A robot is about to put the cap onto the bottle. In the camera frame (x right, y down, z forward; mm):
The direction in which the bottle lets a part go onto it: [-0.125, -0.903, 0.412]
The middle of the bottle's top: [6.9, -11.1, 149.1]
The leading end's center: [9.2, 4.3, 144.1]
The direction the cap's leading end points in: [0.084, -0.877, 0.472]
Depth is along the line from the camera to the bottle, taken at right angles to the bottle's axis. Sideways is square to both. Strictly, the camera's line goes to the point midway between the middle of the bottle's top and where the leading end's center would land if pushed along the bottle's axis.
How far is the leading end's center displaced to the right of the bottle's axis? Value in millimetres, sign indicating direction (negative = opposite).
0
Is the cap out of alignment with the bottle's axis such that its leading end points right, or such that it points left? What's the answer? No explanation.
Right
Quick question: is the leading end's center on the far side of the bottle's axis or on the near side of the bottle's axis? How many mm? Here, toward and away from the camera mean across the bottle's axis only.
Far side, 2 mm
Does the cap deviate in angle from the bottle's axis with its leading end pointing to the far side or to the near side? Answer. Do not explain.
Far side
